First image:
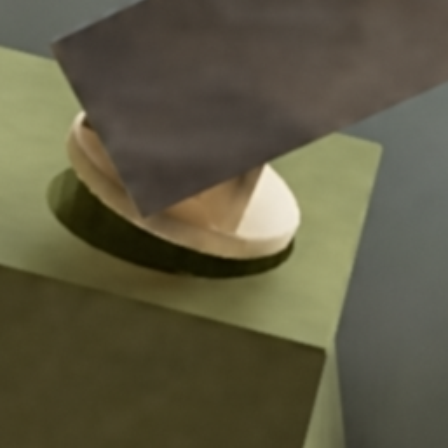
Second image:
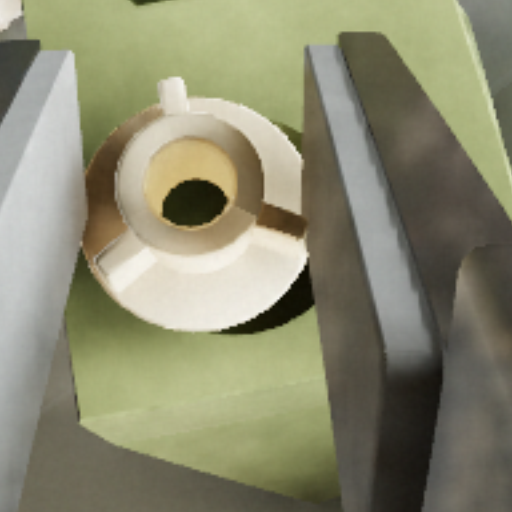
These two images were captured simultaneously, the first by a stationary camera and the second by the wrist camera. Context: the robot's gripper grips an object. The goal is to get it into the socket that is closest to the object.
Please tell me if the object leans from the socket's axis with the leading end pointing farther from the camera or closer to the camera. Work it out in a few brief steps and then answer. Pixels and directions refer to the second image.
If it were straight, the object would be seen about 20° from end-on
It's seen about 9° from end-on
Its rear end leans 20 - 9 = 11° closer to the camera, so its leading end points farther from the camera
Final answer: Farther
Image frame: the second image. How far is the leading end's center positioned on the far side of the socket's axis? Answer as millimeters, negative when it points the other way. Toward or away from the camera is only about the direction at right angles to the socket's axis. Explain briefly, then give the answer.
The second image: leading end at (196,215), socket at (234,221)
The first image: leading end at (177,190), socket at (170,217)
Let g be the gap along the axis, d the offset away from the second image's camera, and s the offset to the right in the second image
s ≈ -3.8 mm
In the second image it looks 1.1 mm out along the axis: 0.32 g + 0.95 d + 0.05 s = 1.1
In the first image it looks 2.8 mm out along the axis: 0.91 g + 0.02 d + 0.42 s = 2.8
Solving: g = 4.8 mm, d = -0.3 mm
Final answer: -0.3
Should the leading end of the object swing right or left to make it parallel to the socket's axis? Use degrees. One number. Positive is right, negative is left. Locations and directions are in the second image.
1
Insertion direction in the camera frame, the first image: [-0.21, 0.91, 0.36]
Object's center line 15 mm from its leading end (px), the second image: (191,190)
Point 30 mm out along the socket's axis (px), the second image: (217,98)
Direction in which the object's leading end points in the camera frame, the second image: [0.04, 0.07, 1.00]
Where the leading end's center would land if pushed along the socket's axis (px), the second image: (200,229)
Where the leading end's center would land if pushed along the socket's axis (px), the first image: (167,233)
